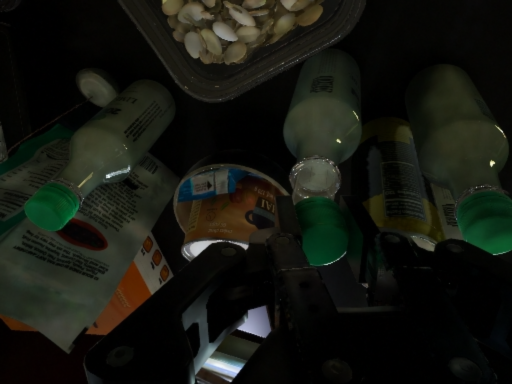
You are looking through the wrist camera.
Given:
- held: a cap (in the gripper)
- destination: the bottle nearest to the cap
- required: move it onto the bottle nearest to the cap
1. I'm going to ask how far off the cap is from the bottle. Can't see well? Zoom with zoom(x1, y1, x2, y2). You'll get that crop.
zoom(250, 160, 370, 280)
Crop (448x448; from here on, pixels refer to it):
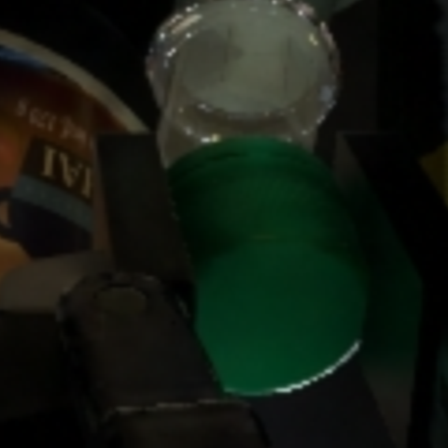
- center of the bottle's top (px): (232, 147)
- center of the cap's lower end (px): (240, 218)
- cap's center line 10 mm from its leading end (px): (253, 271)
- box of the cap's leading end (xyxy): [138, 135, 342, 296]
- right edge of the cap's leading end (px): (341, 219)
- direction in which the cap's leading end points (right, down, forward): [-0.03, -0.56, 0.83]
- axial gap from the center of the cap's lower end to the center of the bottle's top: 14 mm
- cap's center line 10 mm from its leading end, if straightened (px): (233, 274)
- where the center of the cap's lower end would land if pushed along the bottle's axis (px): (249, 147)
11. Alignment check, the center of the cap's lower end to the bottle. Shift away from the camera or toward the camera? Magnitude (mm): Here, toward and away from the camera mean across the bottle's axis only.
0 mm
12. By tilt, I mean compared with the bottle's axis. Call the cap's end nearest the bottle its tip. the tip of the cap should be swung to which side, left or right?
right
